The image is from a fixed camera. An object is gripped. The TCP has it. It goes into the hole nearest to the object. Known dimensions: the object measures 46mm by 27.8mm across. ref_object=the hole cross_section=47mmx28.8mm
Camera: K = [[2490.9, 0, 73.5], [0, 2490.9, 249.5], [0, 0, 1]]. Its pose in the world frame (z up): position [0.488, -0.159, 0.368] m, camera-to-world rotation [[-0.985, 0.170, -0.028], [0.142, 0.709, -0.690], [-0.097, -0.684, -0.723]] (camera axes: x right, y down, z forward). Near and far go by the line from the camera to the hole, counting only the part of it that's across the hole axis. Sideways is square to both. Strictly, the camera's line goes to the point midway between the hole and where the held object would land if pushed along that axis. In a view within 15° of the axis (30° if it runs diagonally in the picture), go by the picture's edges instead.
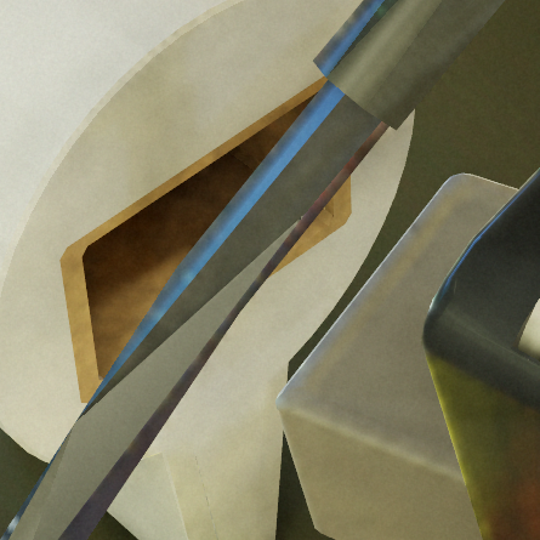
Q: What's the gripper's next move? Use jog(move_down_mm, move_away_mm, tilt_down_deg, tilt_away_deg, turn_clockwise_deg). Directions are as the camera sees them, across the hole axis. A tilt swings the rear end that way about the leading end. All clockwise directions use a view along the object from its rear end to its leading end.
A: jog(1.8, 6.1, 15, 0, 6)
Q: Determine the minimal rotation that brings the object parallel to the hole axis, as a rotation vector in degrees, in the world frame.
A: [-7, -4, -13]
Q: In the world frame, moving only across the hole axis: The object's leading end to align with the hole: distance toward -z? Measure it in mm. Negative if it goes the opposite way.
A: 6
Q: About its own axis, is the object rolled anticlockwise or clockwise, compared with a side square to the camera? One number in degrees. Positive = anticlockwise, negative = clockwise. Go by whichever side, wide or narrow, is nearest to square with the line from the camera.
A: -33
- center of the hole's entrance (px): (214, 235)
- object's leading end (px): (380, 347)
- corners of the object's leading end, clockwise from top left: (452, 164), (482, 299), (308, 530), (266, 400)
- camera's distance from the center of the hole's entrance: 36.3 cm
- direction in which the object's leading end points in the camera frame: [-0.77, -0.29, 0.57]
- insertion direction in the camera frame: [-0.63, -0.52, 0.58]
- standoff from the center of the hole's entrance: 36 mm
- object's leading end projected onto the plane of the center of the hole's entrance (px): (203, 211)
